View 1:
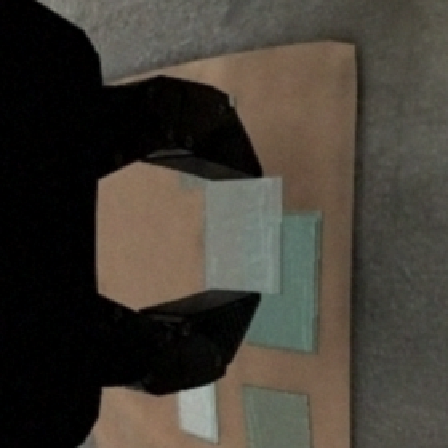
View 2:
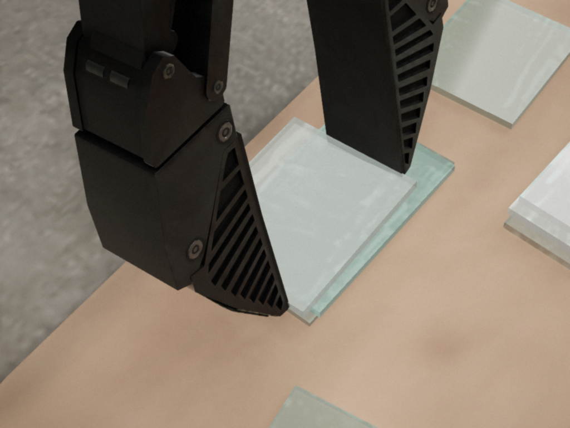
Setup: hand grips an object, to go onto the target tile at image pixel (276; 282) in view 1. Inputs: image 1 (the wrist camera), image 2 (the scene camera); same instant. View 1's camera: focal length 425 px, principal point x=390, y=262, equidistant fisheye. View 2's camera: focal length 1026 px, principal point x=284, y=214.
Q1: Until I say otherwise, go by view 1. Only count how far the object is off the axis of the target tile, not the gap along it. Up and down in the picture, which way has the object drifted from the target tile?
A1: Up
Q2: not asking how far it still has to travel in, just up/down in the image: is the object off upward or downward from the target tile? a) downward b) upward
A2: b
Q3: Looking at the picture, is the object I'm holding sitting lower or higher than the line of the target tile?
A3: higher
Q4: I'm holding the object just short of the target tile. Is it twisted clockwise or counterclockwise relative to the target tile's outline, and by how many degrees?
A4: Counterclockwise, 2 degrees.
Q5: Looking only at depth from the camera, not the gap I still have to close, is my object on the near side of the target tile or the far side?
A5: It's on the far side.
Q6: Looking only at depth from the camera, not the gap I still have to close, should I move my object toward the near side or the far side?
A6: Toward the near side.
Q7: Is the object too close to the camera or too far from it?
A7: Too far
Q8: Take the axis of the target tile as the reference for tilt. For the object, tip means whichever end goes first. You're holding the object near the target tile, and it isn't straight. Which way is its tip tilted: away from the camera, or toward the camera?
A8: away
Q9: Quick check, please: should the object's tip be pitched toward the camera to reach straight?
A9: Yes
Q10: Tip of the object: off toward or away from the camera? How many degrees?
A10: Away, 3°
